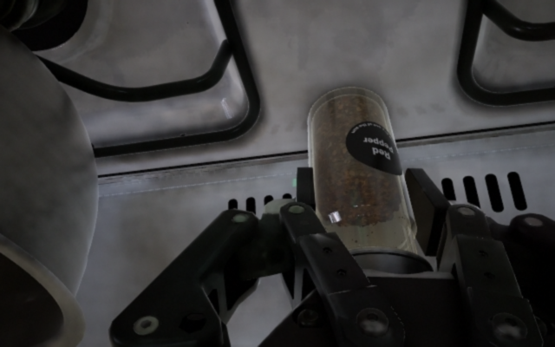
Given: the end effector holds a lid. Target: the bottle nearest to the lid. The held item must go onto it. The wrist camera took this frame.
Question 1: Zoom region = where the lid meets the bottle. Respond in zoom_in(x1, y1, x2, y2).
zoom_in(280, 137, 490, 347)
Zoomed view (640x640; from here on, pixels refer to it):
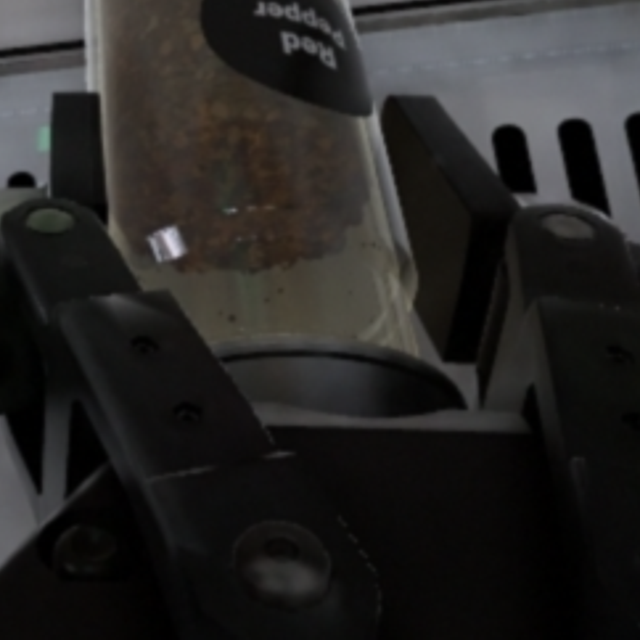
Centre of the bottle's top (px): (266, 407)
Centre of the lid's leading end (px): (270, 427)
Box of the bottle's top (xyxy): [112, 328, 426, 473]
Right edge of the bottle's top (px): (428, 395)
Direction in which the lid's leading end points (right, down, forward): [0.04, -0.75, 0.66]
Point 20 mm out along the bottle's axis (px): (288, 567)
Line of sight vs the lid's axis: 64°
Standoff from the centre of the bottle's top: 3.5 mm
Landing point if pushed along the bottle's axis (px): (267, 401)
